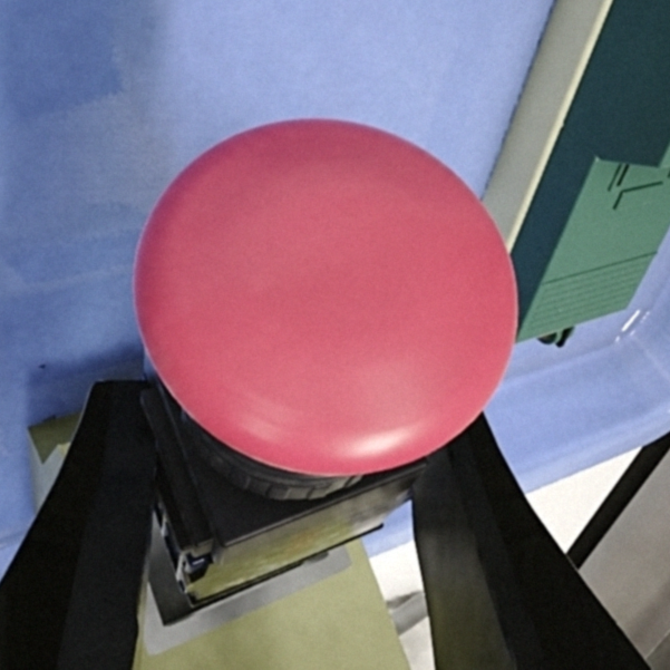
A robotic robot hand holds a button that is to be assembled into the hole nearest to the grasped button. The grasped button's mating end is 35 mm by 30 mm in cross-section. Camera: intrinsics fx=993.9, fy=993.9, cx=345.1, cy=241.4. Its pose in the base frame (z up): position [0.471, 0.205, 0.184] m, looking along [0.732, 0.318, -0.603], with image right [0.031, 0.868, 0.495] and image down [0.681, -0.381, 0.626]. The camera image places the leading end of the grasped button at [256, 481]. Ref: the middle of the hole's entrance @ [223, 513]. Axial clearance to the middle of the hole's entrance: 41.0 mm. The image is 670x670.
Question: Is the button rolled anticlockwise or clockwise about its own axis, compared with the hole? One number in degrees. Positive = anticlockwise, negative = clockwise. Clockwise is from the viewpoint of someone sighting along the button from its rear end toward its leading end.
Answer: -1
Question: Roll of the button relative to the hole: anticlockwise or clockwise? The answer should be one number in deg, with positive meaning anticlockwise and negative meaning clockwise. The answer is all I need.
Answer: -1
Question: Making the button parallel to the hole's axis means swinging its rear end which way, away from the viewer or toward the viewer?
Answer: Away
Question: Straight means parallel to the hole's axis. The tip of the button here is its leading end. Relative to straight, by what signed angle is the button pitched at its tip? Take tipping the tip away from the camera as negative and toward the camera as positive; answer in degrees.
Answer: -9°
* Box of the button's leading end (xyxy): [130, 369, 382, 608]
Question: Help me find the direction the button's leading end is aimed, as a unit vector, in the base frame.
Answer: [0.95, -0.07, -0.30]
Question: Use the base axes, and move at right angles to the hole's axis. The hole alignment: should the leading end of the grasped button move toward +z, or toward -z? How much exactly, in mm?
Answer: 1.3 mm +z
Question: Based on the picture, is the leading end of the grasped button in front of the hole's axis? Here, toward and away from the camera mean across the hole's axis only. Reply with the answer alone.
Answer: Yes
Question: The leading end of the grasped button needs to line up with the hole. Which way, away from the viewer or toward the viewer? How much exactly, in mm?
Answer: 6.6 mm away
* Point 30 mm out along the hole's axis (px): [273, 487]
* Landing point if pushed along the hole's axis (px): [190, 517]
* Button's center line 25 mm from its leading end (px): [274, 433]
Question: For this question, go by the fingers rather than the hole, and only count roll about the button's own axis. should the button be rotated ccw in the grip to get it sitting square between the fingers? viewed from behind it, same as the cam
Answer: no
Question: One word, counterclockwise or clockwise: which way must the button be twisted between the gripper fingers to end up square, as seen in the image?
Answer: clockwise
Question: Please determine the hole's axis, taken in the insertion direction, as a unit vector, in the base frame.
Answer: [0.86, -0.23, -0.46]
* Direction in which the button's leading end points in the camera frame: [-0.18, 0.48, 0.86]
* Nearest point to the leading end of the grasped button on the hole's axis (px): [295, 476]
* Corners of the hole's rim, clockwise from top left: [111, 467], [275, 411], [329, 556], [164, 629]
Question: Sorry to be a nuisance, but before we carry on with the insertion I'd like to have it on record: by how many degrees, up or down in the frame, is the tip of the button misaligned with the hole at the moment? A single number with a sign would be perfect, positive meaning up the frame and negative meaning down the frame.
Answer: -11°
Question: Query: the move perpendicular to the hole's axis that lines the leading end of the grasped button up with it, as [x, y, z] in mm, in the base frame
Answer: [2.4, 6.5, 1.3]
